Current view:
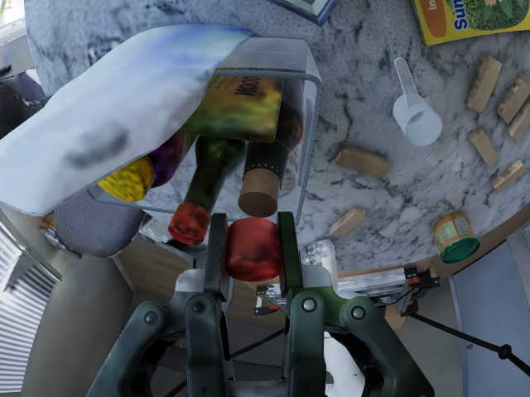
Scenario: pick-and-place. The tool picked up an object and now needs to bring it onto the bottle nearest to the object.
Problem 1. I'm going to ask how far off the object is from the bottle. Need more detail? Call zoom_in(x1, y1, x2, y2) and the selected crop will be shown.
zoom_in(180, 150, 330, 300)
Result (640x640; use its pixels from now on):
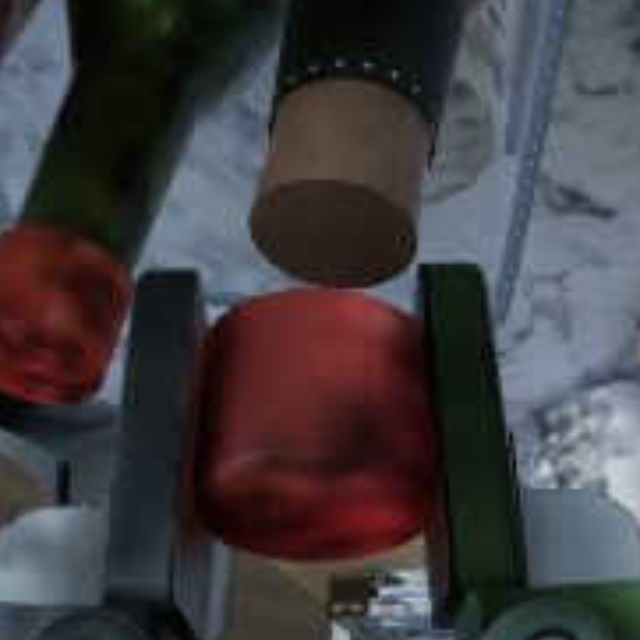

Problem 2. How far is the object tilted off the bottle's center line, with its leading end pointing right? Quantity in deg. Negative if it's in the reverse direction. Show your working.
Leading end at x=315, y=356
20 mm back along its center line: x=316, y=516
If it were straight, that would be at x=285, y=516
The difference has a component of 30.9 px right
At about 9.88 px/mm, that's 30.9 / 9.88 = 3.1 mm
Its tail end leans asin(3.1 / 20) = 9° that way, so its leading end points left
Final answer: -9

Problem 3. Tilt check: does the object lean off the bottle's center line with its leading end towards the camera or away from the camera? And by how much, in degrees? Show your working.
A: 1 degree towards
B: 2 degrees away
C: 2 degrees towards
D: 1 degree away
If it were straight, the object would be seen about 57° from end-on
It's seen about 55° from end-on
Its tail end leans 57 - 55 = 2° towards the camera, so its leading end points away from the camera
Final answer: B
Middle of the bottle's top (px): x=332, y=237
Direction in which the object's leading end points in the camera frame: [-0.04, -0.73, 0.69]
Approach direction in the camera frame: [0.12, -0.74, 0.67]
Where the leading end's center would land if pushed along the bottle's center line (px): x=337, y=238
